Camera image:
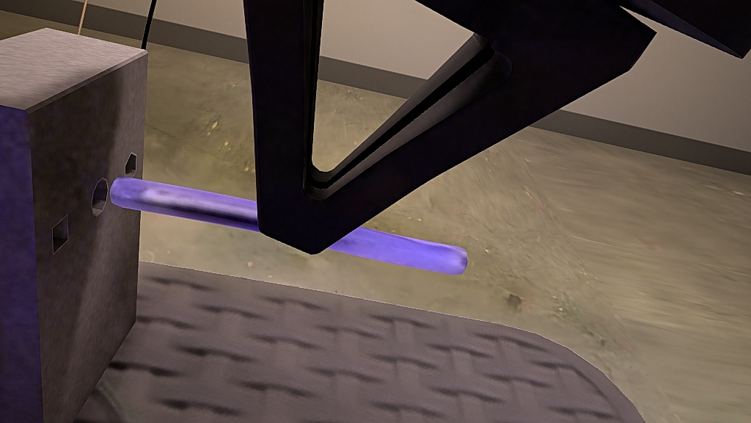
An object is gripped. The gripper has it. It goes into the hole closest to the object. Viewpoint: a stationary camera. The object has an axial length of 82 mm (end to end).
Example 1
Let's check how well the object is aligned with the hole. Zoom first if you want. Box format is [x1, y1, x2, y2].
[90, 80, 320, 310]
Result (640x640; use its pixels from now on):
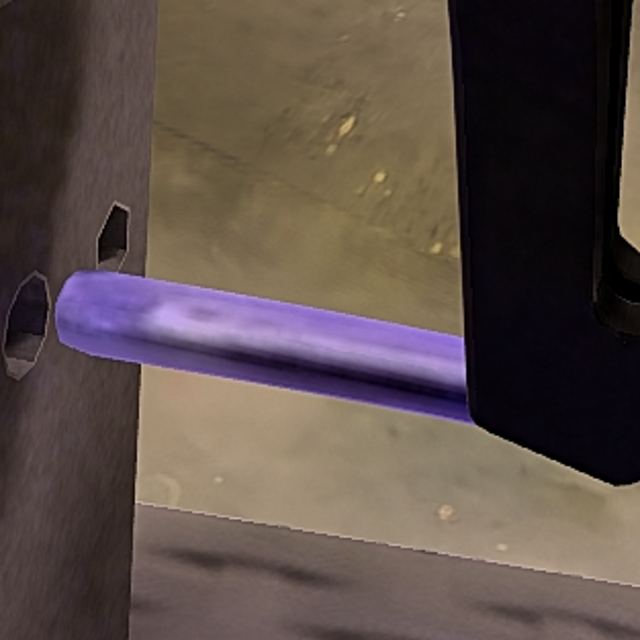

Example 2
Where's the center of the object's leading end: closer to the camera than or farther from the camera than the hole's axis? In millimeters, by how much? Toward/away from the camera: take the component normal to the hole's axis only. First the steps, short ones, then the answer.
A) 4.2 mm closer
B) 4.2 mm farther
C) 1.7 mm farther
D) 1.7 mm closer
Leading end at (62, 305), hole at (27, 325)
Gap along the axis ≈ 2.9 mm
Pushed straight in, it lands at (25, 298)
Its miss has a component of 8.2 px closer to the camera
Scale that way ≈ 4.86 px/mm
Offset = 8.2 / 4.86 = 1.7 mm
So: D

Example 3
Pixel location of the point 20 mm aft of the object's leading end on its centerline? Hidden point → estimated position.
(312, 357)

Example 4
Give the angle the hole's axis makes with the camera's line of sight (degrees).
70

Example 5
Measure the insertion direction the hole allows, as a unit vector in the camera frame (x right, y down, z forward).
[-0.98, -0.20, -0.10]

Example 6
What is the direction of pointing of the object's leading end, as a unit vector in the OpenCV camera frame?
[-0.97, -0.21, -0.09]
